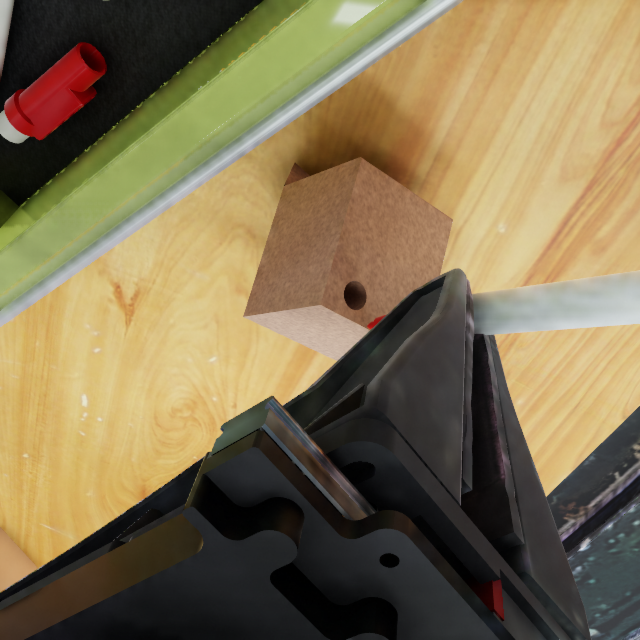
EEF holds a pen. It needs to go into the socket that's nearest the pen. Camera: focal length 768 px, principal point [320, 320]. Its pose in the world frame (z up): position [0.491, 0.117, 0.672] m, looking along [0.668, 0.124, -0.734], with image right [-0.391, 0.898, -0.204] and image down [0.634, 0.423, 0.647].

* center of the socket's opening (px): [355, 295]
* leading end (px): [368, 326]
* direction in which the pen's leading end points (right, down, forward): [-0.54, 0.07, 0.84]
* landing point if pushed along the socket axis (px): [364, 326]

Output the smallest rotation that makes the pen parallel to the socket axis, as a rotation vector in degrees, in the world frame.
[-2, -2, -3]

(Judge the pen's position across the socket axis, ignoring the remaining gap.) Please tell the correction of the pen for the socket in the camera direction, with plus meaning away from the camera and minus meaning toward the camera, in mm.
-2 mm

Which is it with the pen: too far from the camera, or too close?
Too far from the camera, 2 mm.

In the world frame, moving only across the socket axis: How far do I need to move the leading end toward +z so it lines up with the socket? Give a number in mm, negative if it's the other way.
-4

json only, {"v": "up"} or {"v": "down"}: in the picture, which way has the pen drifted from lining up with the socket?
{"v": "down"}

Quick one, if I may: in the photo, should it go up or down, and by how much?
Up, 9 mm

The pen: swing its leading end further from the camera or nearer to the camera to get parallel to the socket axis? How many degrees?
nearer, 4°

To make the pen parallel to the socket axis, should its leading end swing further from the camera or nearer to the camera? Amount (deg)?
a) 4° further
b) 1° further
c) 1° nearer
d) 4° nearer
d

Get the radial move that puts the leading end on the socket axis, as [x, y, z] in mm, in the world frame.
[-5.2, -5.9, -4.3]
